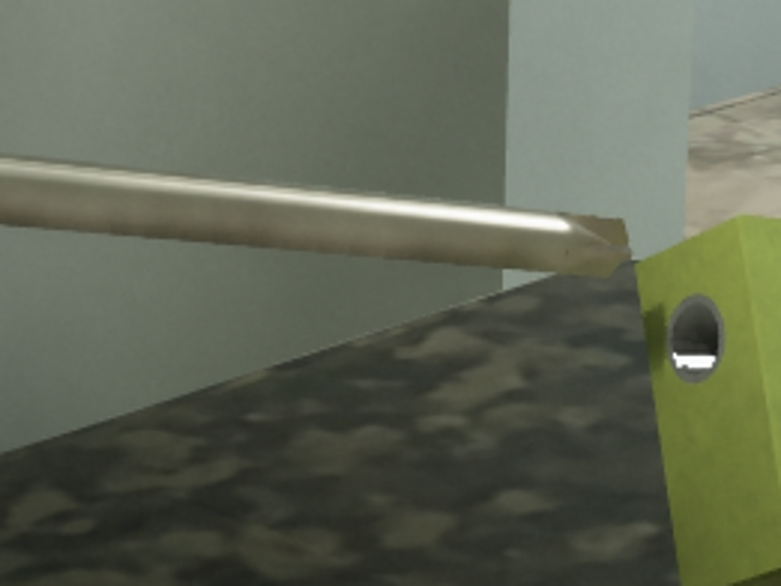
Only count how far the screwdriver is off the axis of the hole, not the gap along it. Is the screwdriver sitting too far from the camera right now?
Yes
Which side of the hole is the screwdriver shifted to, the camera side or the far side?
The far side, 3 mm.
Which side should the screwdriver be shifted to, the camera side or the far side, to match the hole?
The camera side, 3 mm.
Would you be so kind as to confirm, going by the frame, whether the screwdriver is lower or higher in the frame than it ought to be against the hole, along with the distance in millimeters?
Higher, 8 mm
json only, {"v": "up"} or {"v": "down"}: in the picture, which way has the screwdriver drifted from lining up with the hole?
{"v": "up"}
